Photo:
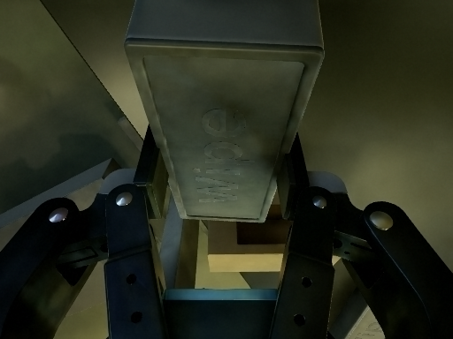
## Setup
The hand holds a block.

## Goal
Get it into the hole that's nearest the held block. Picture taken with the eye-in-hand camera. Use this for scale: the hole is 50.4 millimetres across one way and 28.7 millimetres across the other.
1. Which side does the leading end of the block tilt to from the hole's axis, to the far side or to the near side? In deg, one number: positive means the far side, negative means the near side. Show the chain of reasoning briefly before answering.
If it were straight, the block would be seen about 27° from end-on
It's seen about 23° from end-on
Its back end leans 27 - 23 = 4° to the near side, so its leading end points to the far side
Answer: 4
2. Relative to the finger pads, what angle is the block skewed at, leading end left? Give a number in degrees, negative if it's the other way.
0
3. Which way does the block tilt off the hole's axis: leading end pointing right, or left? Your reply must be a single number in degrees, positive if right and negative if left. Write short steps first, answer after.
Leading end at [223, 199]
50 mm back along its center line: [224, 157]
If it were straight, that would be at [222, 151]
The difference has a component of 2.6 px right
At about 2.15 px/mm, that's 2.6 / 2.15 = 1.2 mm
Its back end leans asin(1.2 / 50) = 1° that way, so its leading end points left
Answer: -1
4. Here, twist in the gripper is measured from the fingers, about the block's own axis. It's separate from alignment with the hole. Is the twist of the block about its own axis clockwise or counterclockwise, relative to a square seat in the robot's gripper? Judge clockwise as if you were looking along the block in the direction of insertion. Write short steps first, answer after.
Across its leading end, its midline runs from [182, 197] to [264, 201]
Square in the fingers, that would run from [182, 199] to [264, 199]
So it's rolled about 3° clockwise
Answer: clockwise
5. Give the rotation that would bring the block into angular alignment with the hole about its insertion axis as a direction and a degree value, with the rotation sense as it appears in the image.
anticlockwise 3 deg
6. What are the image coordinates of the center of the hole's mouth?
[273, 223]
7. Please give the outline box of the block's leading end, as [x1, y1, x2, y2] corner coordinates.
[180, 177, 264, 223]
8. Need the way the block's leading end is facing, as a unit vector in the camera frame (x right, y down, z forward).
[-0.01, 0.47, 0.88]
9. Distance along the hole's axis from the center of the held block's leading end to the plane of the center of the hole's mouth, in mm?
32.6 mm
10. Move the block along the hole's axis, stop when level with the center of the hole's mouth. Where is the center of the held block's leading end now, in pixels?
[223, 221]
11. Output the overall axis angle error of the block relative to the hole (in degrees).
4°
